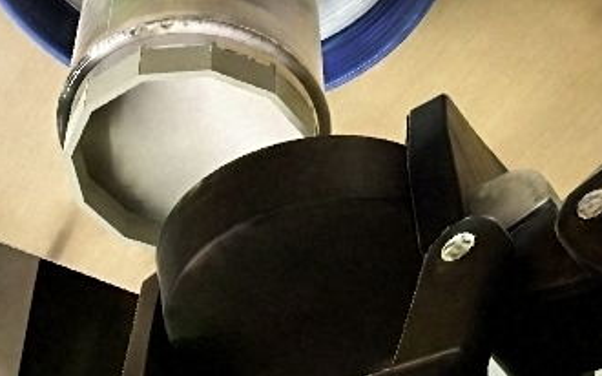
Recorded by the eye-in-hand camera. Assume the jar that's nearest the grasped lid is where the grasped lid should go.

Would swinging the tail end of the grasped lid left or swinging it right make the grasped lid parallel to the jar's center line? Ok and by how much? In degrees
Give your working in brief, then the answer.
Leading end at (312, 243)
10 mm back along its center line: (324, 292)
If it were straight, that would be at (314, 289)
The difference has a component of 9.7 px right
At about 6.41 px/mm, that's 9.7 / 6.41 = 1.5 mm
Its tail end leans asin(1.5 / 10) = 9° that way, so its leading end points left
So: Left, 9°

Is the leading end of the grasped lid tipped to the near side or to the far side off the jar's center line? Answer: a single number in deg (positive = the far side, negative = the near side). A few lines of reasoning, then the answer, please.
Leading end at (312, 243)
10 mm back along its center line: (324, 292)
If it were straight, that would be at (314, 289)
The difference has a component of 4.1 px to the far side
At about 4.34 px/mm, that's 4.1 / 4.34 = 0.9 mm
Its tail end leans asin(0.9 / 10) = 5° that way, so its leading end points to the near side
So: -5

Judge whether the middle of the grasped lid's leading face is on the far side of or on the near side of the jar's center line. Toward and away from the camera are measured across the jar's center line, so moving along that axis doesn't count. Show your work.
Leading end at (312, 243), jar at (192, 171)
Gap along the axis ≈ 20.3 mm
Pushed straight on, it lands at (308, 160)
Its miss has a component of 13.1 px to the near side
Scale that way ≈ 4.33 px/mm
Offset = 13.1 / 4.33 = 3.0 mm
So: Near side
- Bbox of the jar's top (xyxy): [64, 71, 318, 258]
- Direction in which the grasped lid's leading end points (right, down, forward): [-0.21, -0.77, 0.61]
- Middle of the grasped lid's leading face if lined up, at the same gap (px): (187, 255)
